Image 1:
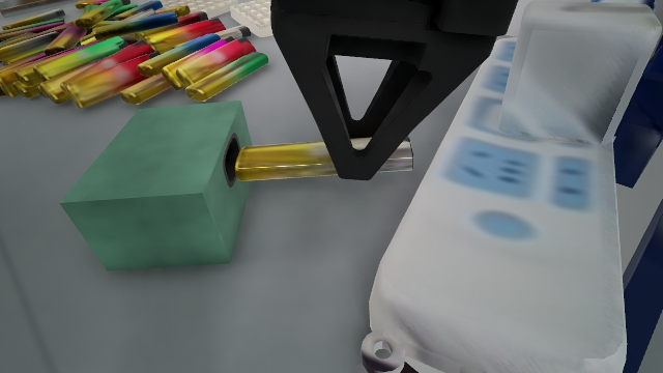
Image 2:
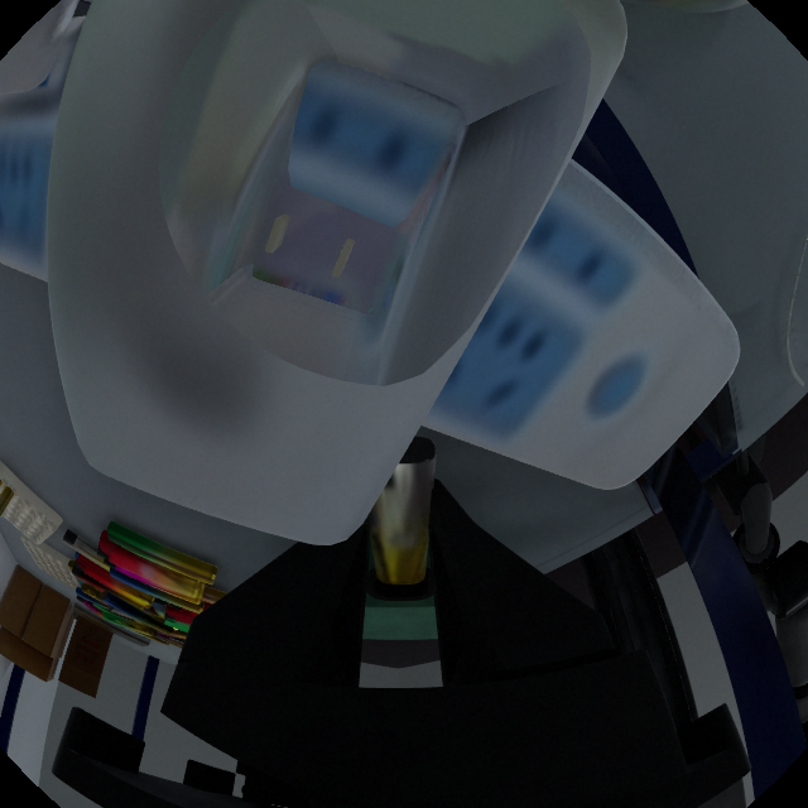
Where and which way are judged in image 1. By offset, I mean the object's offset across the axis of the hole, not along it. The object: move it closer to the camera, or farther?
Closer
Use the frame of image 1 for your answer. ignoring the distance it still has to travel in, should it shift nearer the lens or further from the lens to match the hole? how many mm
nearer the lens, 1.4 mm
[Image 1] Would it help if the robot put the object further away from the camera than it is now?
No
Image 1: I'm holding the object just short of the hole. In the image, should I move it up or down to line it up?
up
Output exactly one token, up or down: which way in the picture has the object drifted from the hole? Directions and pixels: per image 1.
down
